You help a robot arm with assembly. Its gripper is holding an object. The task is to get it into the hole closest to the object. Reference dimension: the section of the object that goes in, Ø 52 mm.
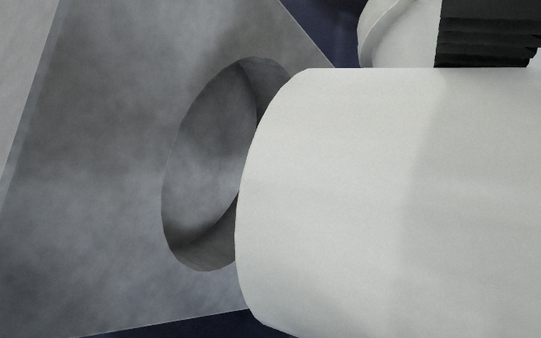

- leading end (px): (302, 200)
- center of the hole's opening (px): (242, 170)
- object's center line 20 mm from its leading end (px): (405, 218)
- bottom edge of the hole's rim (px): (204, 271)
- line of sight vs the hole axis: 58 degrees
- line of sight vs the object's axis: 67 degrees
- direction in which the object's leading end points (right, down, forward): [-0.82, -0.16, 0.54]
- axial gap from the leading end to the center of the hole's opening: 24.7 mm
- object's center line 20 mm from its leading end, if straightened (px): (399, 236)
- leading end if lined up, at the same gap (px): (327, 201)
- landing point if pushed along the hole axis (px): (212, 165)
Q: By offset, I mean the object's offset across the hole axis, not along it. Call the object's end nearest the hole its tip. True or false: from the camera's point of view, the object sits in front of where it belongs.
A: True
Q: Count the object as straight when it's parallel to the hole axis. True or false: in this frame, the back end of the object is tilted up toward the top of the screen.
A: True
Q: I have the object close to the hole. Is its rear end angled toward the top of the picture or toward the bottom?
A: Top
